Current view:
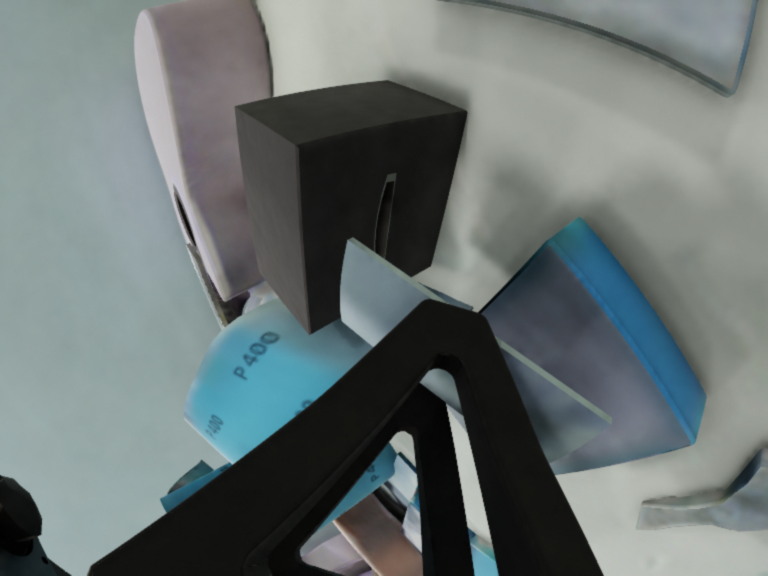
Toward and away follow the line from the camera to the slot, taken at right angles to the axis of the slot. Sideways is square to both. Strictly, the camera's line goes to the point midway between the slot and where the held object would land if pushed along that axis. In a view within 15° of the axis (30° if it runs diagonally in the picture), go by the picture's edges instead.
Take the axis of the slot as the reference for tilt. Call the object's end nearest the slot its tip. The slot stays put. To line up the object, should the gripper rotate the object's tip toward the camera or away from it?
Rotate the tip 8° away from the camera.

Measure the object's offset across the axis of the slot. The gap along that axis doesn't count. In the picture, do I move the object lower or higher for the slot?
Move it higher in the picture.

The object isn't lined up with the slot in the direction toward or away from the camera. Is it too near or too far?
Too near

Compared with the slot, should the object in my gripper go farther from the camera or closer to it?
It should go farther from the camera.

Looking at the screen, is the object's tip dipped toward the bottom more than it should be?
Yes

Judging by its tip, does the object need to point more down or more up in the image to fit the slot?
up

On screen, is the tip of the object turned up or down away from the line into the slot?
down
